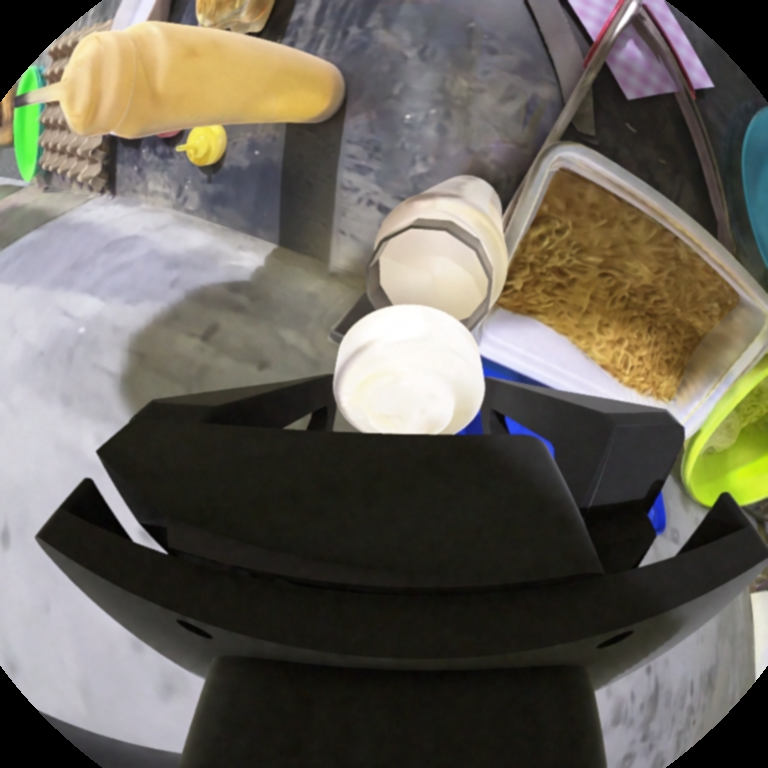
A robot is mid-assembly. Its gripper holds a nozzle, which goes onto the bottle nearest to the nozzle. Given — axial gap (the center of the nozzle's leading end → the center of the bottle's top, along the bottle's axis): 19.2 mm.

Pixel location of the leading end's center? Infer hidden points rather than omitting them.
[409, 366]

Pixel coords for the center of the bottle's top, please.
[426, 288]

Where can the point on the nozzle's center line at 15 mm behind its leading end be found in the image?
[409, 397]

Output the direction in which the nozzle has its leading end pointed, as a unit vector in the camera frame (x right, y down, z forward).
[0.05, -0.73, 0.68]

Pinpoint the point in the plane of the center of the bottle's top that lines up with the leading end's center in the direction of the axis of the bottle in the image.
[420, 340]

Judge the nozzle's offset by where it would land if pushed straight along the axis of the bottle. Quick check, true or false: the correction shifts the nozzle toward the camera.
True
